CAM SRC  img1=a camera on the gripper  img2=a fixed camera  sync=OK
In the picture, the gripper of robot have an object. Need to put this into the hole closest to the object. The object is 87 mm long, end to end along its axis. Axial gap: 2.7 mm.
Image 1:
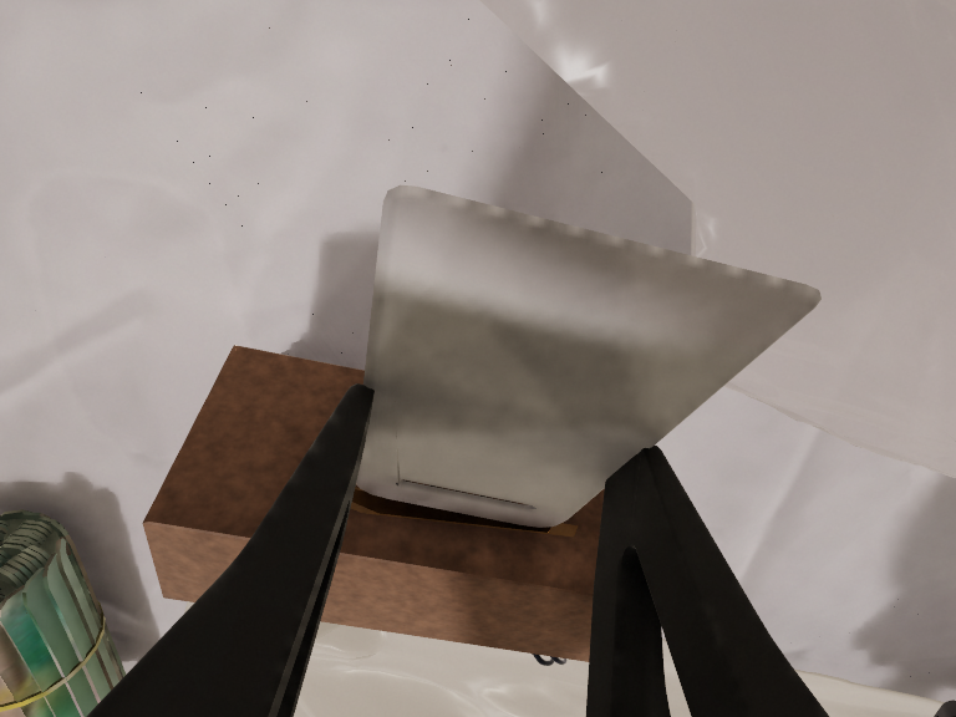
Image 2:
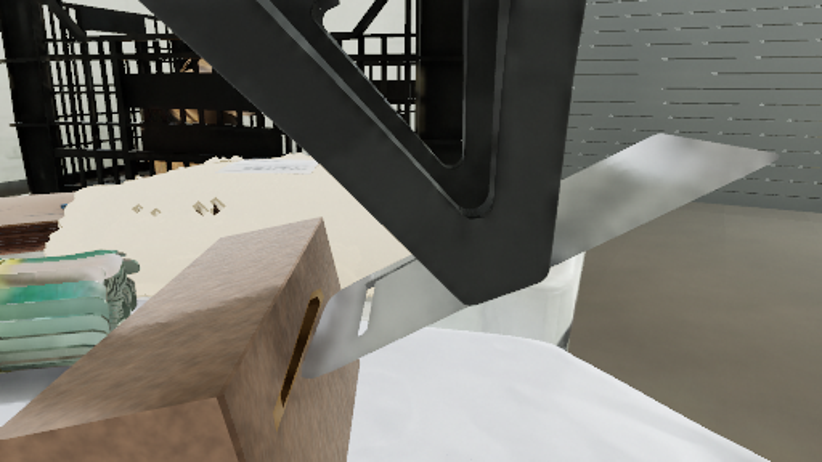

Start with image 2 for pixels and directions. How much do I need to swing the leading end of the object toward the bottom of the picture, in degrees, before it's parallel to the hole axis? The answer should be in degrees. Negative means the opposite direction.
-14
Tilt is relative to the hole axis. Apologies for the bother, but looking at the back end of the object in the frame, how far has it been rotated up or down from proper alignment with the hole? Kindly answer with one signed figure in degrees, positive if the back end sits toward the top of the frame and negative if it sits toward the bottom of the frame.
+14°
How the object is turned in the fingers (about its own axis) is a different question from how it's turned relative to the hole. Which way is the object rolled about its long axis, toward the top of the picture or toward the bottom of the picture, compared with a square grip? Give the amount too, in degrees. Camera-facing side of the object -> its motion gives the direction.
Up, 1°
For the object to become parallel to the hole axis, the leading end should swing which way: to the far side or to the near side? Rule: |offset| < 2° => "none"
Near side
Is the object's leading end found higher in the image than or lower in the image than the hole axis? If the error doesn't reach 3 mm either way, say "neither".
neither
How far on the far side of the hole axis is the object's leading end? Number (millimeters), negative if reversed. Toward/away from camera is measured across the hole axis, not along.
-1.5
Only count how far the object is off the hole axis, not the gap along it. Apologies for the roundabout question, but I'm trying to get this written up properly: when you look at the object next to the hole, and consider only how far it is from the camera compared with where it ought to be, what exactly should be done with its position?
Move it farther from the camera
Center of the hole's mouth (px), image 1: (446,514)
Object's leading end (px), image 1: (454,511)
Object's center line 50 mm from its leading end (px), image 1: (517,410)
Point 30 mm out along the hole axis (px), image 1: (476,425)
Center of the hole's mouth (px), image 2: (302,335)
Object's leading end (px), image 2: (313,333)
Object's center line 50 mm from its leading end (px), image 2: (533,226)
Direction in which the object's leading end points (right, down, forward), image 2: [-0.89, 0.44, 0.11]
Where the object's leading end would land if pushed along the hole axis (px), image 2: (300,335)
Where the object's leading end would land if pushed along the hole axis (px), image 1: (452,518)
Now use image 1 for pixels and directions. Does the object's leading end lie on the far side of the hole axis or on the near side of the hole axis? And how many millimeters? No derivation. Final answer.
Near side, 0.4 mm
